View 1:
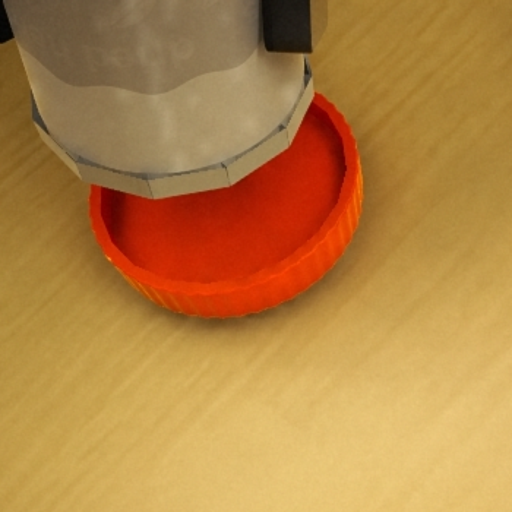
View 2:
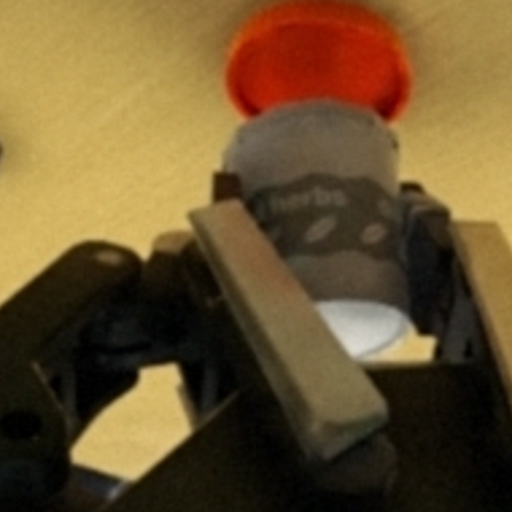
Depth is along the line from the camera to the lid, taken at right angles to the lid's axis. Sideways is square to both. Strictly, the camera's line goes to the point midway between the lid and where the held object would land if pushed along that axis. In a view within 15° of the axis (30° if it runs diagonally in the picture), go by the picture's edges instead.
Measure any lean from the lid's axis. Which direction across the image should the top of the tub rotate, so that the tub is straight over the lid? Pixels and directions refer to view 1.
Left

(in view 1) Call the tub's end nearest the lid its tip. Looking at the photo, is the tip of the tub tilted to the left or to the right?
To the left.

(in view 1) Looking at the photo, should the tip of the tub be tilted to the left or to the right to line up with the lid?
To the right.

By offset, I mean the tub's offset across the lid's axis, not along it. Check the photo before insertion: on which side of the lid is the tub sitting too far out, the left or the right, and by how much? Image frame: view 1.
The left, 1 mm

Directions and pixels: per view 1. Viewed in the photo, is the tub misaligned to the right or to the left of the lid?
Left
